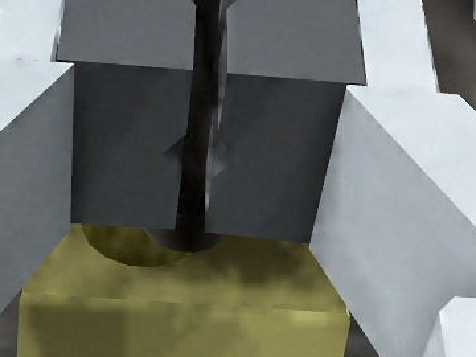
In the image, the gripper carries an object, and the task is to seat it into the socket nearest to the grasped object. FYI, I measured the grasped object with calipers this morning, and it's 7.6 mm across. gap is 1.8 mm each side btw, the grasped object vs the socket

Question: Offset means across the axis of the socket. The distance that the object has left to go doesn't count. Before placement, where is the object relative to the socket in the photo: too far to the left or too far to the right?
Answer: It's too far to the right.
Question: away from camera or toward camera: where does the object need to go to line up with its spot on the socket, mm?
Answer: away from camera, 3 mm
